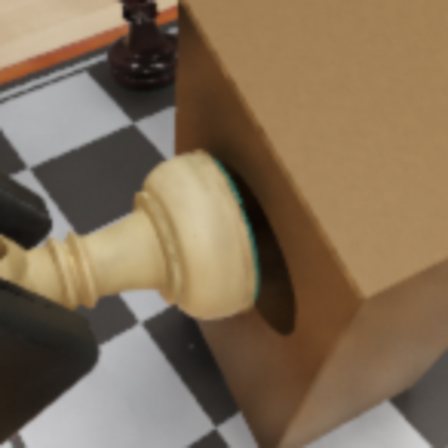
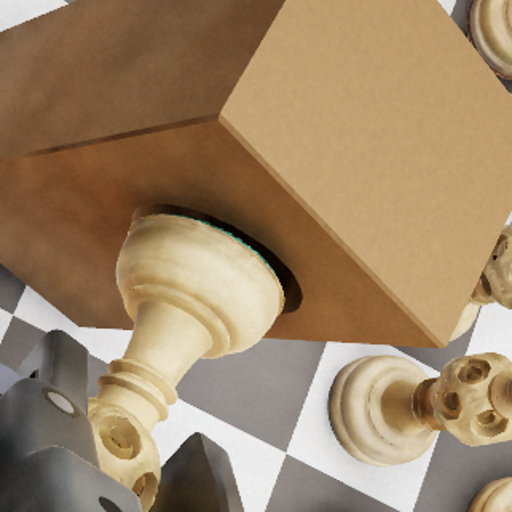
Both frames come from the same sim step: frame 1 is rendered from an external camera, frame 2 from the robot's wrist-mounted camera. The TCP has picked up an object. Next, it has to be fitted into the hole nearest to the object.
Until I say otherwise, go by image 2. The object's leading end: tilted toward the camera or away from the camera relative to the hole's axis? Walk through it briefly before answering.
Leading end at (206,266)
30 mm back along its center line: (126,411)
If it were straight, that would be at (122,415)
The difference has a component of 4.9 px toward the camera
At about 1.47 px/mm, that's 4.9 / 1.47 = 3.3 mm
Its back end leans asin(3.3 / 30) = 6° that way, so its leading end points away from the camera
Answer: away

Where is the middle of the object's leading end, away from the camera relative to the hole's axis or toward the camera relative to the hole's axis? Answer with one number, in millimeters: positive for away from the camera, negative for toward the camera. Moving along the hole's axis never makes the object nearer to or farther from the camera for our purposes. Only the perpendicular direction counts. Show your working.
Image 2: leading end at (206,266), hole at (214,262)
Image 1: leading end at (224,229), hole at (250,248)
Let g be the gap along the axis, d the offset away from image 2's camera, and s the offset to the right in image 2
s ≈ -0.9 mm
In image 2 it looks 1.3 mm out along the axis: 0.92 g + 0.39 d = 1.3
In image 1 it looks -4.8 mm across the axis (down is positive): 0.81 d + 0.59 s = -4.8
Solving: g = 3.6 mm, d = -5.3 mm
Answer: -5.3
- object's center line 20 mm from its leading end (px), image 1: (110,265)
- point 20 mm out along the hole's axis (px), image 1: (143,295)
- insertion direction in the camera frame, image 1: [0.86, -0.33, 0.40]
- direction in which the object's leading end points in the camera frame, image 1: [0.86, -0.23, 0.45]
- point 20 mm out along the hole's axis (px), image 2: (161,357)
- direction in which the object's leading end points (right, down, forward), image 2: [0.48, -0.80, 0.37]
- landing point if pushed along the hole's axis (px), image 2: (216,249)
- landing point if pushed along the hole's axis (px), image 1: (242,221)

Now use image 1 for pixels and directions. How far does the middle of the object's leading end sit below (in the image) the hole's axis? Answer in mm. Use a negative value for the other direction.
-4.8

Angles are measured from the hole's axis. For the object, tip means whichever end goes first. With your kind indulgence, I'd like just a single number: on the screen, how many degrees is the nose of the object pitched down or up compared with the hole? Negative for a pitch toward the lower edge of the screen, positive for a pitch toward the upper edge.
-5°
